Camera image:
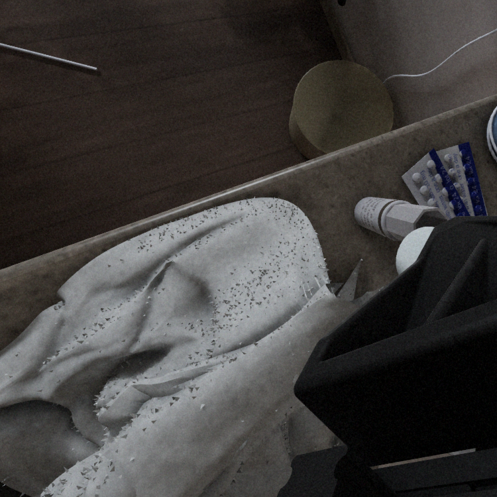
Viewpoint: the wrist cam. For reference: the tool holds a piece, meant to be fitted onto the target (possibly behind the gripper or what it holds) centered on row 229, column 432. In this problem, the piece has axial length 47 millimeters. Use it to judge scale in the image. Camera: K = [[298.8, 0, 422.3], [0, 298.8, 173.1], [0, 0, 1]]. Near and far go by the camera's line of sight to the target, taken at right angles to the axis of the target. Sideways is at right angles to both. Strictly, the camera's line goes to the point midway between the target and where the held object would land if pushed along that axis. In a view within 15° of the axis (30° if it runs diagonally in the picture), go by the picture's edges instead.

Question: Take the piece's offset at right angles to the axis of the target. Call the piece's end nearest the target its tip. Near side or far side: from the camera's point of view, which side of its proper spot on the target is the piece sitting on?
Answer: Near side

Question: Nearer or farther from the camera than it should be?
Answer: nearer

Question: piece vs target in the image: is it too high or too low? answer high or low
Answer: low
